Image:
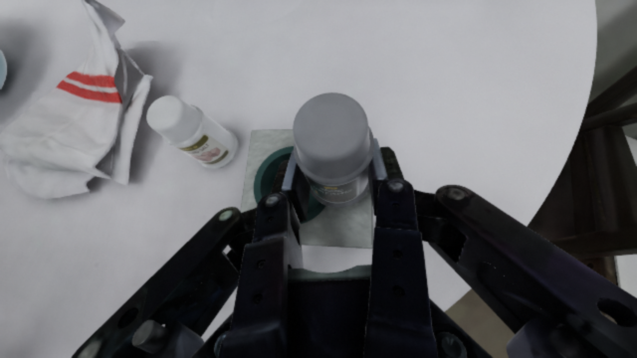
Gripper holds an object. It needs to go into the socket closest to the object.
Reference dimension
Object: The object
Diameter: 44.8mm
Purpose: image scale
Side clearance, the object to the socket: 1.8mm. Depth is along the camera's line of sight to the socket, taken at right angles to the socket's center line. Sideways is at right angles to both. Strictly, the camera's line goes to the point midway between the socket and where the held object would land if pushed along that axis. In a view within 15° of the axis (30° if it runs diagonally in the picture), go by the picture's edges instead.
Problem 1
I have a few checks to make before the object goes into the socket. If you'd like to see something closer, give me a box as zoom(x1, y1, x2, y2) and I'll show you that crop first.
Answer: zoom(230, 60, 500, 330)
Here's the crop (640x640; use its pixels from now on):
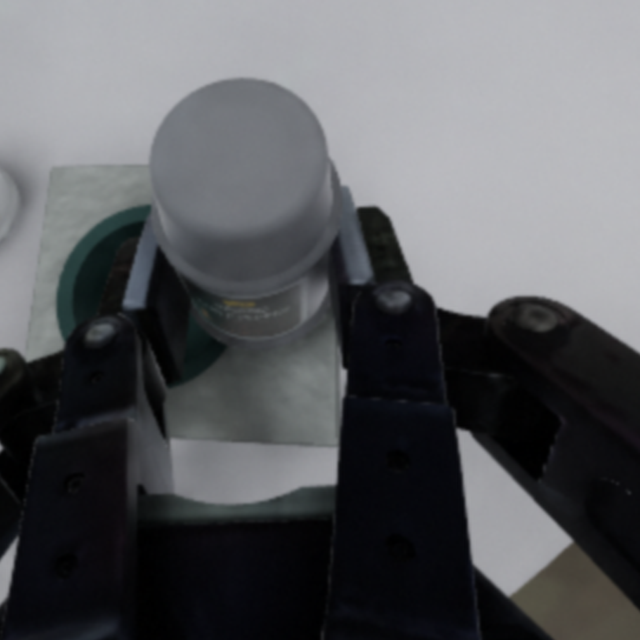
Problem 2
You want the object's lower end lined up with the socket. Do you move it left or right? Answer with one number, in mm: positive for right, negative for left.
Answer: -31
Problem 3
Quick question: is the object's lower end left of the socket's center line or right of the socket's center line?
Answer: right
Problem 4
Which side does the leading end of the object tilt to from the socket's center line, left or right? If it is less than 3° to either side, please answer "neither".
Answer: neither
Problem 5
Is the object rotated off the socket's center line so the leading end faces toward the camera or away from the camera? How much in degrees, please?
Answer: 1° toward
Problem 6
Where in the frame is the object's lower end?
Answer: (257,273)
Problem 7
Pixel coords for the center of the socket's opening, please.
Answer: (147,293)
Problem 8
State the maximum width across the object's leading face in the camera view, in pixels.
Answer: 155
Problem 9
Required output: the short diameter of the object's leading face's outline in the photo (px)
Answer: 147
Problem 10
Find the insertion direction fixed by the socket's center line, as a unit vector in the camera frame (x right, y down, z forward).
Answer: [0.13, 0.26, 0.96]
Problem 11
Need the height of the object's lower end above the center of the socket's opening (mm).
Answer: 6
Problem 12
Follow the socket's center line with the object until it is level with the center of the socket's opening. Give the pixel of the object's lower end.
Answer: (258,279)
